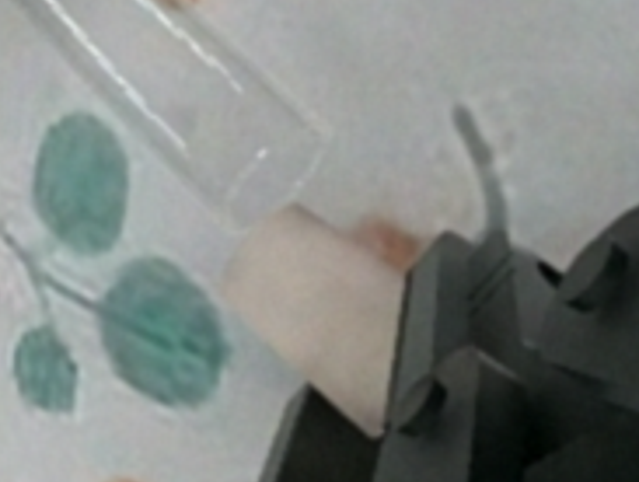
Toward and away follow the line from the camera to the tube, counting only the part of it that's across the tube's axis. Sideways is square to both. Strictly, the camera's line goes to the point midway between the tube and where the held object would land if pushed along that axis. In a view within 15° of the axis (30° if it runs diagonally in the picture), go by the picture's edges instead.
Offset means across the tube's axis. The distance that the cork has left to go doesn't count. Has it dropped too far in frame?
Yes
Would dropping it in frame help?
No
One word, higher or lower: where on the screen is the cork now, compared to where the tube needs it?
lower
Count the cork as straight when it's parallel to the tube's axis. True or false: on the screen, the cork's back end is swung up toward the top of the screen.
True
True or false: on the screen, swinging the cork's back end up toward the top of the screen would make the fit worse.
True
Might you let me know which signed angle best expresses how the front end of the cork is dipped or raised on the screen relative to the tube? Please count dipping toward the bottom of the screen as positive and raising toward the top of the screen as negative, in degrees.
+5°
